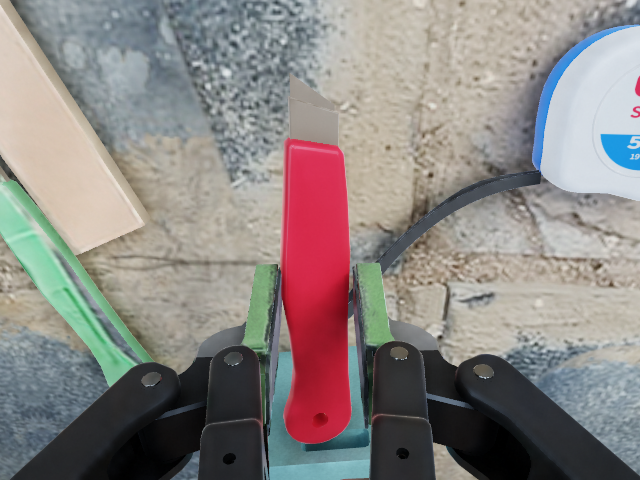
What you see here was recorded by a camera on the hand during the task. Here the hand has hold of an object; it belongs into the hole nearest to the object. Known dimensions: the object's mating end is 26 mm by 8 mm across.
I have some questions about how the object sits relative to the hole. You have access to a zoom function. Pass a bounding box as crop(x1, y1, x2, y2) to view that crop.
crop(180, 210, 450, 480)
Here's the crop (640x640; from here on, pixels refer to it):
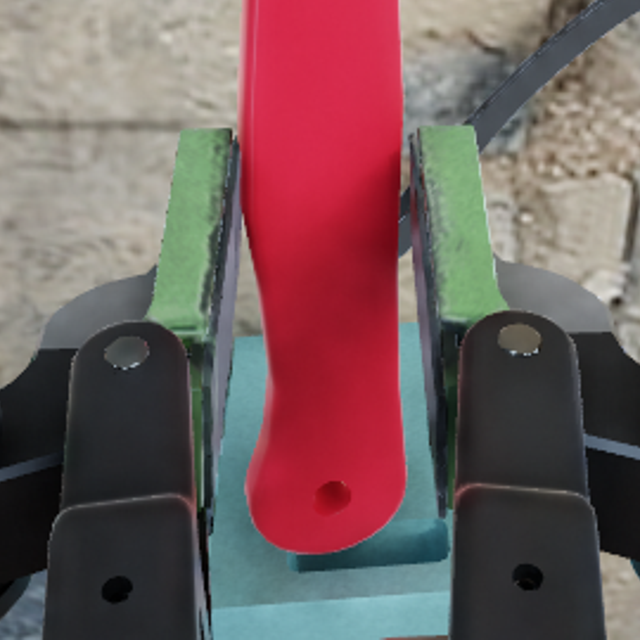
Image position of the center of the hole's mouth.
[367, 544]
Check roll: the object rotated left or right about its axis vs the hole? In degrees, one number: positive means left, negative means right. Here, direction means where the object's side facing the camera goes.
-13
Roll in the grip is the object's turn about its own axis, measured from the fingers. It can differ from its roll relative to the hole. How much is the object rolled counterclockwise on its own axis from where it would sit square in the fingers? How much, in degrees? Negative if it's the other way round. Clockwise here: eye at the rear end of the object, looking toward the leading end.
+13
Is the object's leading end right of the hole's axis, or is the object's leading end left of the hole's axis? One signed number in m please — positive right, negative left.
-0.0066
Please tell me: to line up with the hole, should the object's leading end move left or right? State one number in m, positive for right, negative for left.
+0.0066
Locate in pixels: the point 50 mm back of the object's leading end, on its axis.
[320, 306]
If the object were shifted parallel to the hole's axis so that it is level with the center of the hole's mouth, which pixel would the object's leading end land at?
[329, 550]
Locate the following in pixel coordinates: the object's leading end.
[327, 538]
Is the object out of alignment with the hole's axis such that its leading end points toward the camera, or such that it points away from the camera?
away
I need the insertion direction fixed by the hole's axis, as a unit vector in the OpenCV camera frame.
[0.11, 0.89, 0.43]
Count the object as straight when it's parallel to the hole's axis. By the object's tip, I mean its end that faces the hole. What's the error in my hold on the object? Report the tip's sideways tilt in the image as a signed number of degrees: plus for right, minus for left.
-5°
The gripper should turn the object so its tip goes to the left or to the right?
So the tip goes to the right.
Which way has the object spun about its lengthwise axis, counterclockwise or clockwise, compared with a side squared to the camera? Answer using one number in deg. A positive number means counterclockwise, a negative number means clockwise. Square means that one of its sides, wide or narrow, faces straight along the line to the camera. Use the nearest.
+12
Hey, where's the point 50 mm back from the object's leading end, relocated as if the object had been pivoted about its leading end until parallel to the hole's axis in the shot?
[289, 295]
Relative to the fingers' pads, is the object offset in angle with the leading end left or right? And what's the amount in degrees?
0°
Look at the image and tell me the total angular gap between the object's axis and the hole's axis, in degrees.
6°
